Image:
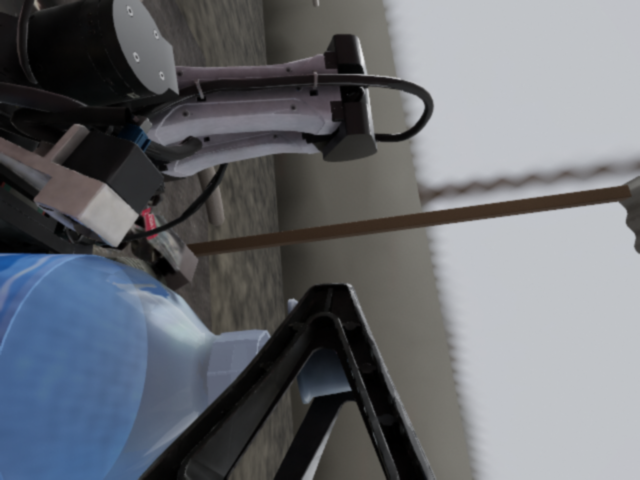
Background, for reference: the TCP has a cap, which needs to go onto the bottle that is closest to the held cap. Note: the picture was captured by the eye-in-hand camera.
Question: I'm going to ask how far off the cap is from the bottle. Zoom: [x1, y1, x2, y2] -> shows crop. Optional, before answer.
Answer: [140, 250, 340, 450]
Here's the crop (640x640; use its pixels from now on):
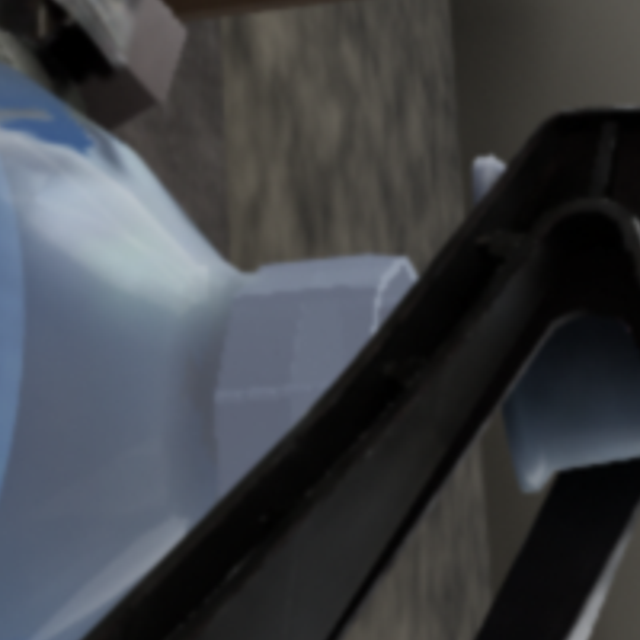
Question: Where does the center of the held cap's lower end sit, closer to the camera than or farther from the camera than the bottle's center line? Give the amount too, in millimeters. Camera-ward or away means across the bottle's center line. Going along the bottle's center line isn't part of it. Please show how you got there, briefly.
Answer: Leading end at (500, 320), bottle at (410, 383)
Gap along the axis ≈ 12.2 mm
Pushed straight on, it lands at (388, 331)
Its miss has a component of 19.3 px closer to the camera
Scale that way ≈ 2.51 px/mm
Offset = 19.3 / 2.51 = 7.7 mm
Answer: closer, 7.7 mm
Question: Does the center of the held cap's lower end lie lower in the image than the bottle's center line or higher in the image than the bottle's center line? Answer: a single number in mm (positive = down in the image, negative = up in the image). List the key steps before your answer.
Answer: Leading end at (500, 320), bottle at (410, 383)
Gap along the axis ≈ 12.2 mm
Pushed straight on, it lands at (388, 331)
Its miss has a component of 54.3 px up in the image
Scale that way ≈ 9.62 px/mm
Offset = 54.3 / 9.62 = 5.6 mm
Answer: -5.6
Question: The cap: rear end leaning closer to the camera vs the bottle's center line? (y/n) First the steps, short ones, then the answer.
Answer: If it were straight, the cap would be seen about 79° from end-on
It's seen about 85° from end-on
Its rear end leans 85 - 79 = 6° farther from the camera, so its leading end points closer to the camera
Answer: no
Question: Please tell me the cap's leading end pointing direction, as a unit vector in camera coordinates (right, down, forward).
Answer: [-0.99, 0.16, -0.03]
